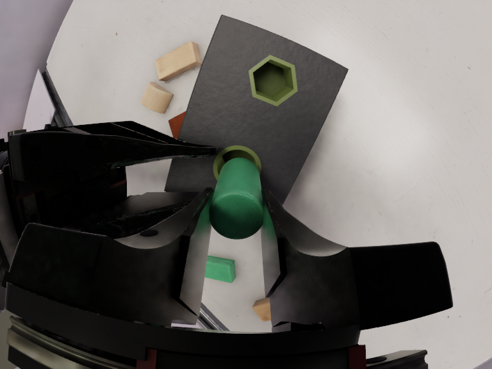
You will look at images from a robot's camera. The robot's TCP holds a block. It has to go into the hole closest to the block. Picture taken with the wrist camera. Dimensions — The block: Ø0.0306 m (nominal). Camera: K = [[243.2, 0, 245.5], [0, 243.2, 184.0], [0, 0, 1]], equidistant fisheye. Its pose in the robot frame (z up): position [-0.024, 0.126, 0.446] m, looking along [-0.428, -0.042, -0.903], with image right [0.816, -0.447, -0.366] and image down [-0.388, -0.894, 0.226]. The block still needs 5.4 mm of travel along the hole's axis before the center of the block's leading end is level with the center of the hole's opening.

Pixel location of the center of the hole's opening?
(237, 168)
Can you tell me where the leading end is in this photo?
(239, 176)
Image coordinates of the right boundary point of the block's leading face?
(259, 177)
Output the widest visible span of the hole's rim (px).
40 px
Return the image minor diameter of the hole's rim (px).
37 px
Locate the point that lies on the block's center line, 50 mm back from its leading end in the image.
(237, 206)
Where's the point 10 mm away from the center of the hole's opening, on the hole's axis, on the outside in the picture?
(236, 174)
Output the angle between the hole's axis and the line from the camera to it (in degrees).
23°
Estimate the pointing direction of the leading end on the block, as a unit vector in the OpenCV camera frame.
[0.00, -0.38, 0.92]
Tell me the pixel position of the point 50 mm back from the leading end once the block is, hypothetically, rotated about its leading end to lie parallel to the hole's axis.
(237, 212)
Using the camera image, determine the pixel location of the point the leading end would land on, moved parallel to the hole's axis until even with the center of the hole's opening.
(239, 173)
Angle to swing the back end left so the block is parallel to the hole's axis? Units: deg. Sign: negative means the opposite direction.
0
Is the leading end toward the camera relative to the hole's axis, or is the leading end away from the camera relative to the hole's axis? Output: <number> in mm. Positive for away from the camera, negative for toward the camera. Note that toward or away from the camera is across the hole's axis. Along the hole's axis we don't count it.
3.7
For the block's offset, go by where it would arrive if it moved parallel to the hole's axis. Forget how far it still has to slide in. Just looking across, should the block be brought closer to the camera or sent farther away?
closer
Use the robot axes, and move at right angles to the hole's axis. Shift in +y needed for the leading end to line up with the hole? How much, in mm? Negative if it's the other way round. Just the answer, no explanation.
4.0
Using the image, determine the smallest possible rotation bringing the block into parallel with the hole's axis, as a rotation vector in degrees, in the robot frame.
[3, -2, -2]
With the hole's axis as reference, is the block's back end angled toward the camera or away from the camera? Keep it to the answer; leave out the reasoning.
Toward
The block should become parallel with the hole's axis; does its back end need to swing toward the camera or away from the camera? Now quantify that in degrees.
Away, 4°
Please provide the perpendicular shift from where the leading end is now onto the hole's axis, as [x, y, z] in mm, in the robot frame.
[0.5, 4.0, 1.5]
